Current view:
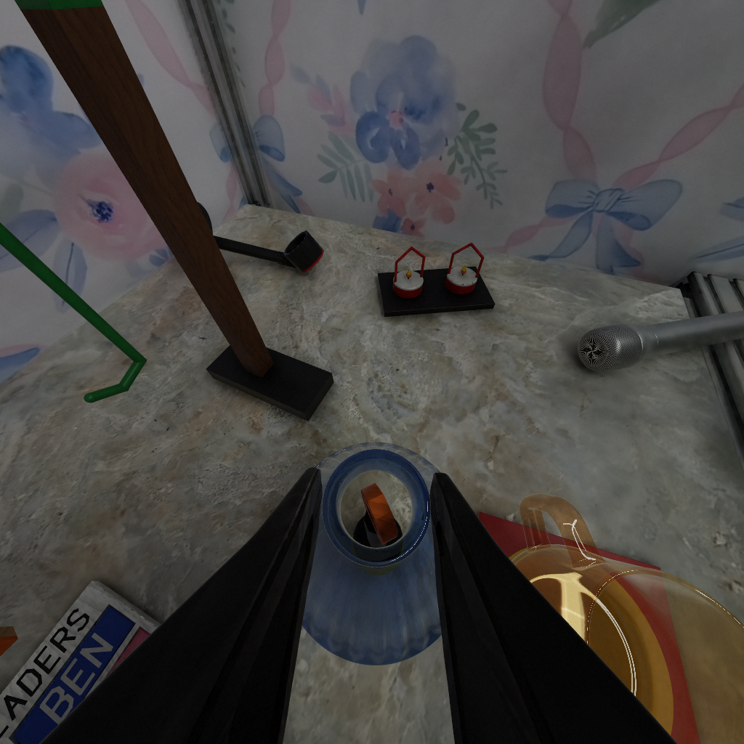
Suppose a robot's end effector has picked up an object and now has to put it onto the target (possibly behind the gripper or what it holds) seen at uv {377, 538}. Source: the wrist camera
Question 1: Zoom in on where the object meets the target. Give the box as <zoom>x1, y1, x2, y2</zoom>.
<zoom>240, 290, 590, 640</zoom>
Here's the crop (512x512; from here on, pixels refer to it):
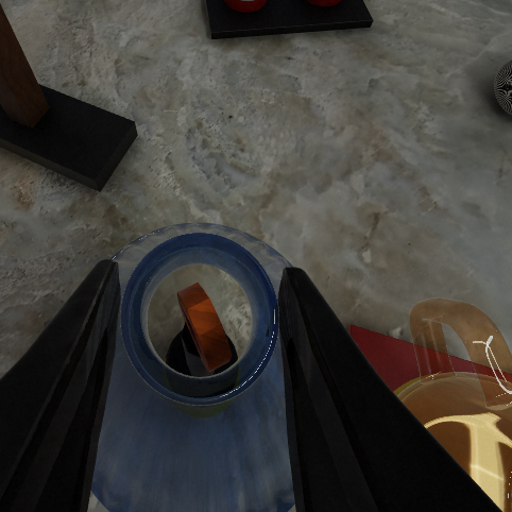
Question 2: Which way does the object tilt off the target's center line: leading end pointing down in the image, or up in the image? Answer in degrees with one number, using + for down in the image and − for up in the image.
-1
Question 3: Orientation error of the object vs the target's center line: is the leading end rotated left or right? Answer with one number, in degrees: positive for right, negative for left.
-1
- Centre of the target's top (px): x=202, y=362
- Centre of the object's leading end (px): x=197, y=355
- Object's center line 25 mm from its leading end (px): x=198, y=345
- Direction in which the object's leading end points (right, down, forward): [0.00, 0.57, 0.82]
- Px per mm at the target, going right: 2.5
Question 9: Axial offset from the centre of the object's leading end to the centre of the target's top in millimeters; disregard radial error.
Can't tell exactly when looking along the axis: about 16 to 36 mm. A look from the side would settle it.
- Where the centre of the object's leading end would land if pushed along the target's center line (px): x=198, y=362
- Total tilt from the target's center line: 1 deg
